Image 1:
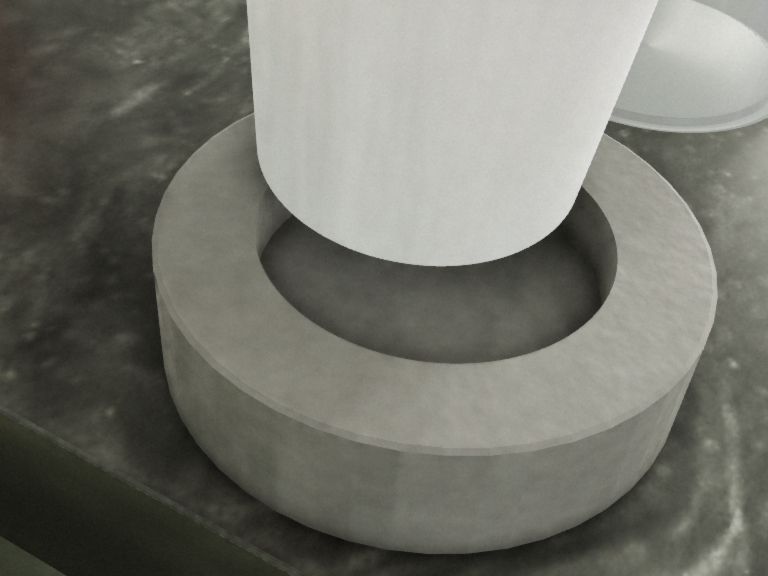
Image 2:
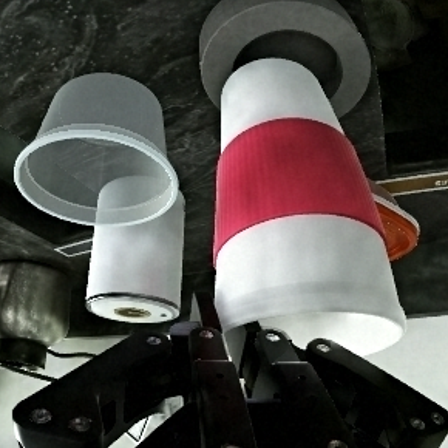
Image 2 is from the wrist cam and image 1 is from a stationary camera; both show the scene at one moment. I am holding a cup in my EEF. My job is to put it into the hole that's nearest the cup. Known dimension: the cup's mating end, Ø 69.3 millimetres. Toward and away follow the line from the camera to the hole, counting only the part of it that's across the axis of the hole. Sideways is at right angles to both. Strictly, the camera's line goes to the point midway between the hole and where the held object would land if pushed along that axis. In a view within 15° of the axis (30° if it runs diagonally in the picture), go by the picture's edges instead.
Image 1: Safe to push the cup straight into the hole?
No. Swing the cup's rear end 2° left and 3° away from the camera, pivoting on its leading end. Move the cup 5.4 mm right and 19.6 mm towards the camera. Then slide it straight in.
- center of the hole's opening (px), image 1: (436,230)
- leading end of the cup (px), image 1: (419,153)
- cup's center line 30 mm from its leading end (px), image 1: (439,29)
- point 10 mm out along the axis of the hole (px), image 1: (442,190)
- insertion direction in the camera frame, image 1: [-0.07, 0.73, 0.68]
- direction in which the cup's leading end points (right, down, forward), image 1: [-0.10, 0.68, 0.72]
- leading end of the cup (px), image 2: (272,99)
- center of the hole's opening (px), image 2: (288,75)
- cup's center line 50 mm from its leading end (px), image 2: (284,153)
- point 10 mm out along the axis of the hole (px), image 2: (291,85)
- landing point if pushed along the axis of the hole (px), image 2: (271,95)
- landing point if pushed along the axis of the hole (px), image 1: (417,168)

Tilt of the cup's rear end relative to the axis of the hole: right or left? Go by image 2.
right

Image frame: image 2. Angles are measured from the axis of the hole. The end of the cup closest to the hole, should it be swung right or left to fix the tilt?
It should be swung right.

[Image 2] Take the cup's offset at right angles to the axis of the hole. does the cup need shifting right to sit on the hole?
yes

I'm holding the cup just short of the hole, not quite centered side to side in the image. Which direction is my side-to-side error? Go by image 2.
Leftward.
